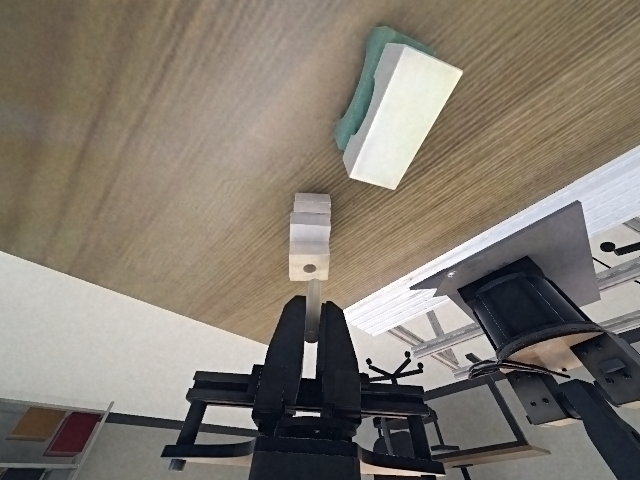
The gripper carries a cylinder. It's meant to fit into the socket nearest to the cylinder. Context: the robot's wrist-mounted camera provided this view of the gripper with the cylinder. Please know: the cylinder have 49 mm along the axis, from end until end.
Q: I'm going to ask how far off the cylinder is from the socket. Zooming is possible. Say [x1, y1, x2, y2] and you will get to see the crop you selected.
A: [250, 240, 350, 340]
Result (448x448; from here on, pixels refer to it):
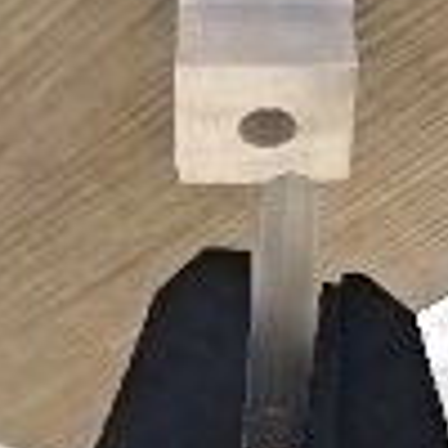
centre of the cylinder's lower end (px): (291, 194)
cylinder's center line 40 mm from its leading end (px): (279, 381)
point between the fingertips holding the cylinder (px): (284, 308)
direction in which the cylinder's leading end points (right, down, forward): [0.02, -0.41, 0.91]
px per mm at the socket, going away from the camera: 4.0
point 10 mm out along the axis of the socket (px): (269, 175)
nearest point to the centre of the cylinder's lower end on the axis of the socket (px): (270, 192)
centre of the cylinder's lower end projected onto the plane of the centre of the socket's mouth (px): (288, 131)
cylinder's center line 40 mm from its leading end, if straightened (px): (305, 439)
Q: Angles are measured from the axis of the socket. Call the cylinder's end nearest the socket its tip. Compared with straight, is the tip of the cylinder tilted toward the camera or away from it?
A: The tip is tilted 17° away from the camera.
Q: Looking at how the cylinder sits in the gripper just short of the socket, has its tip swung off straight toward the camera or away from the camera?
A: Its tip has swung 17° away from the camera.
